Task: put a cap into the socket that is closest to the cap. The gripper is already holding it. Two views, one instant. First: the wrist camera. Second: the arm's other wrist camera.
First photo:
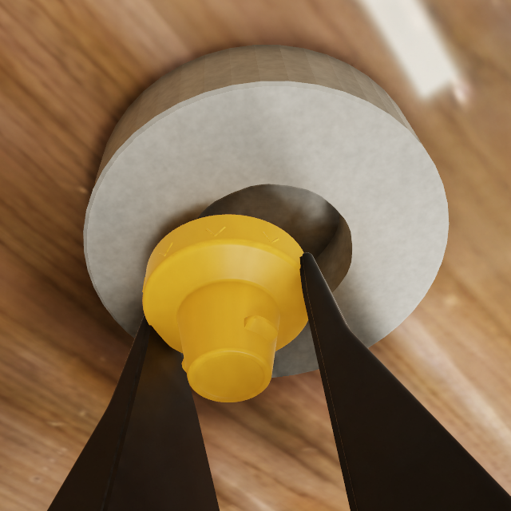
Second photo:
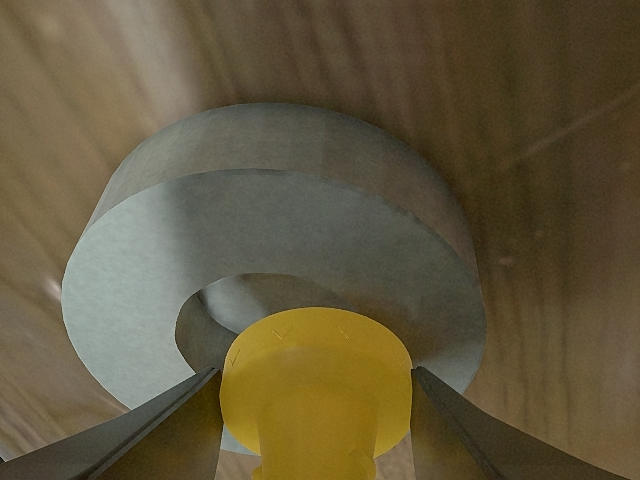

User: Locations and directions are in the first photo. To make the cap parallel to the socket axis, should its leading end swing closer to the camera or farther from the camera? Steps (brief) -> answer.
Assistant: If it were straight, the cap would be seen about 39° from end-on
It's seen about 42° from end-on
Its back end leans 42 - 39 = 3° farther from the camera, so its leading end points closer to the camera
Answer: farther
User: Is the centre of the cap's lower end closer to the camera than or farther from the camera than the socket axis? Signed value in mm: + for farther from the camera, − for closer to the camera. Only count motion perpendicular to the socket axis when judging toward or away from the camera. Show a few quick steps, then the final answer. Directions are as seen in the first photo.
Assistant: The first photo: leading end at (228, 279), socket at (268, 257)
The second photo: leading end at (318, 374), socket at (272, 344)
Let g be the gap along the axis, d the offset away from the first photo's camera, and s the offset to the right in the first photo
s ≈ -10.6 mm
In the first photo it looks 4.1 mm out along the axis: 0.61 g + 0.79 d + 0.05 s = 4.1
In the second photo it looks 5.1 mm out along the axis: 0.76 g - 0.63 d - 0.13 s = 5.1
Solving: g = 5.9 mm, d = 1.3 mm
Answer: 1.3
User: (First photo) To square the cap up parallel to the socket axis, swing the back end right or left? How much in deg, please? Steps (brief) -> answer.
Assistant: Leading end at (228, 279)
30 mm back along its center line: (229, 375)
If it were straight, that would be at (231, 370)
The difference has a component of 2.7 px left
At about 4.78 px/mm, that's 2.7 / 4.78 = 0.6 mm
Its back end leans asin(0.6 / 30) = 1° that way, so its leading end points right
Answer: 1 degree right
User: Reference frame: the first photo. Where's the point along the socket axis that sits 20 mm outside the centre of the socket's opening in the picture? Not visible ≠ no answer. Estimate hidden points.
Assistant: (275, 310)
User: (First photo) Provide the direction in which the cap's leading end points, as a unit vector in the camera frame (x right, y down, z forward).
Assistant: [-0.05, -0.64, 0.76]
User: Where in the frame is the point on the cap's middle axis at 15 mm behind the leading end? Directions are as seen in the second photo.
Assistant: (316, 433)
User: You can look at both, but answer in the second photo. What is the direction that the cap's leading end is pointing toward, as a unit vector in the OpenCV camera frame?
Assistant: [0.02, -0.61, 0.79]
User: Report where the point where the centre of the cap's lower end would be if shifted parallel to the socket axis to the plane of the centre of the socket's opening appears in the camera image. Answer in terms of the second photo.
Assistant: (319, 353)
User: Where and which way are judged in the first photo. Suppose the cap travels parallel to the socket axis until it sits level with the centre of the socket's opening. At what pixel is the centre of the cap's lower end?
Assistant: (227, 265)
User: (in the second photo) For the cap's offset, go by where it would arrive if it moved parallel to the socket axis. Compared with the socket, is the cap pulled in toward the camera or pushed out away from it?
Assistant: Pushed out
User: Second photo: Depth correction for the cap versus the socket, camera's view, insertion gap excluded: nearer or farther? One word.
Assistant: nearer
